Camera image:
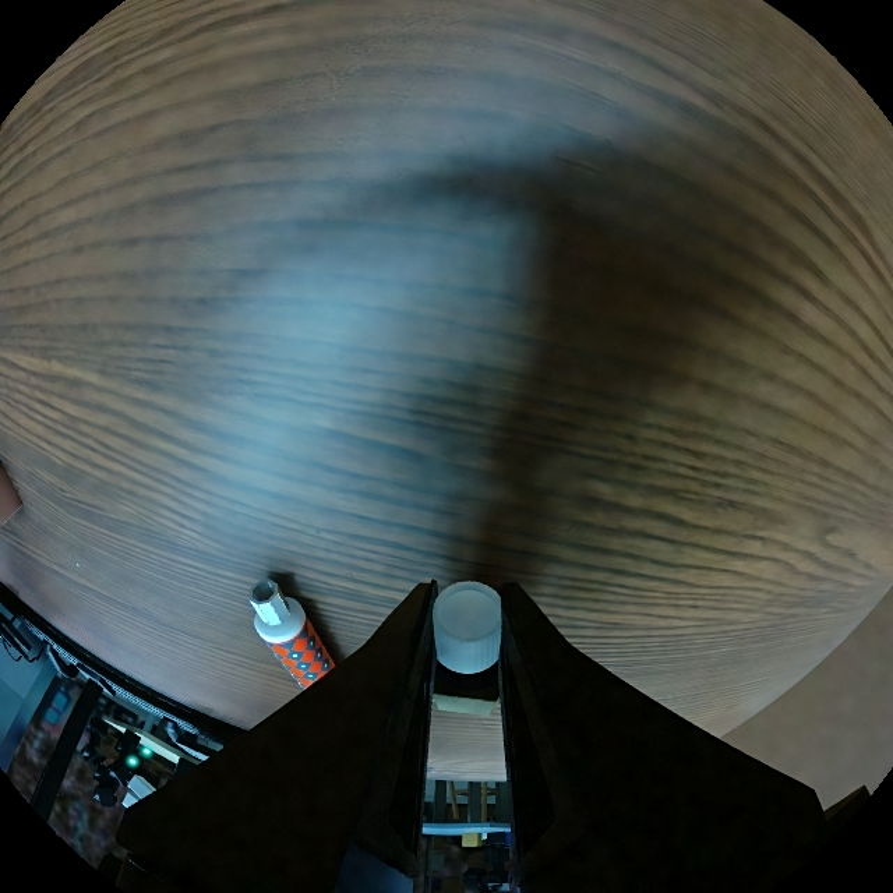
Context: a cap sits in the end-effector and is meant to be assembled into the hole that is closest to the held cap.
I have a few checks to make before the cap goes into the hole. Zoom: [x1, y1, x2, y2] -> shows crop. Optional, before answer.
[400, 590, 540, 730]
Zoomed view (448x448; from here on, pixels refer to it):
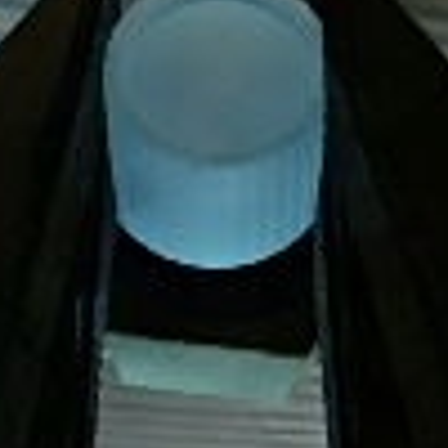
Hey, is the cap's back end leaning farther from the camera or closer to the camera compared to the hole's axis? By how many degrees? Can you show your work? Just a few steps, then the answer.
If it were straight, the cap would be seen about 19° from end-on
It's seen about 24° from end-on
Its back end leans 24 - 19 = 5° farther from the camera, so its leading end points closer to the camera
Answer: farther, 5 deg
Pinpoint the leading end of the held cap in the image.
[216, 166]
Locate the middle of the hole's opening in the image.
[227, 190]
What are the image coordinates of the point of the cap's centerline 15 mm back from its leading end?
[219, 79]
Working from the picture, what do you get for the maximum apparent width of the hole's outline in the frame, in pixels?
225 px
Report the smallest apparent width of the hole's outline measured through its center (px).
204 px
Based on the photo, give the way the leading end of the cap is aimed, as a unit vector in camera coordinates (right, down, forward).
[0.03, 0.80, 0.60]
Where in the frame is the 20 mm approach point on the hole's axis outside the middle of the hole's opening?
[232, 104]
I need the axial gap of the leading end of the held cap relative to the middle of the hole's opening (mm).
6.0 mm
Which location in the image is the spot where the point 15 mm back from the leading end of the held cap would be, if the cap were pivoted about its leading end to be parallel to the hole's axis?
[218, 96]
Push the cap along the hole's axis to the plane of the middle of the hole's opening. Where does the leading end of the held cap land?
[216, 188]
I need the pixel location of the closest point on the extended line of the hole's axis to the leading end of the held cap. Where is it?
[229, 168]
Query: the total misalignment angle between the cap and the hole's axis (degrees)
5 deg
